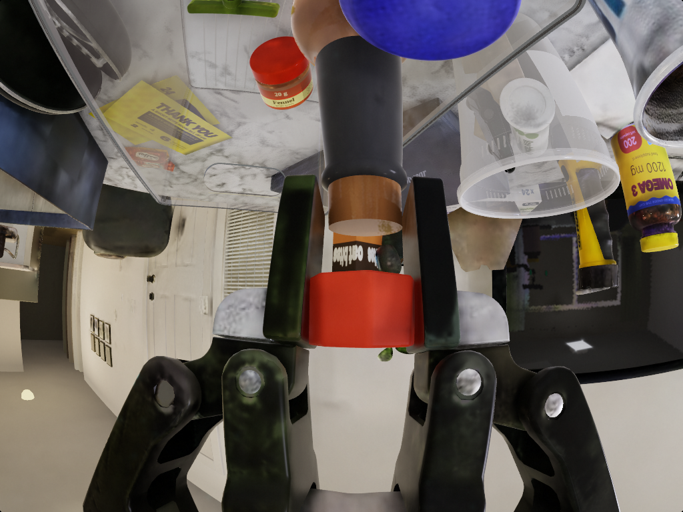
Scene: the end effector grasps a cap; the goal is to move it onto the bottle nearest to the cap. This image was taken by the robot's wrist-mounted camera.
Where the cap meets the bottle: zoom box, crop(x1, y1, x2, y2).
crop(250, 110, 540, 400)
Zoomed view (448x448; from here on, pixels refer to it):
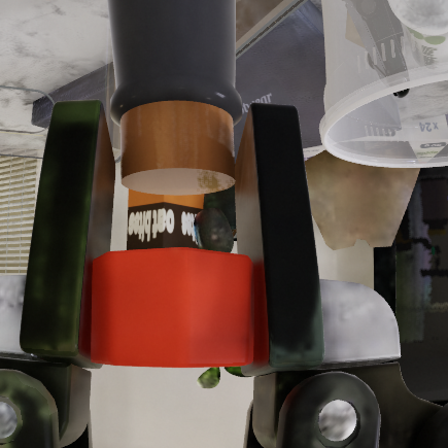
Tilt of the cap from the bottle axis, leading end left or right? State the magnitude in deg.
0 degrees
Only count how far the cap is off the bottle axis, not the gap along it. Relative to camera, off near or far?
Near
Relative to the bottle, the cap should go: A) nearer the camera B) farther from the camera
B
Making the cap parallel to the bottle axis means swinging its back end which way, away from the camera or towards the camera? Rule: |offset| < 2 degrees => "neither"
away
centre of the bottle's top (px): (178, 183)
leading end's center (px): (172, 265)
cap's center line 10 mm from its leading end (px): (171, 336)
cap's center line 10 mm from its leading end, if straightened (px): (171, 335)
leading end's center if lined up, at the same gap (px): (178, 270)
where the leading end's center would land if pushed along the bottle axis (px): (172, 162)
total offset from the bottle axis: 13.1 mm
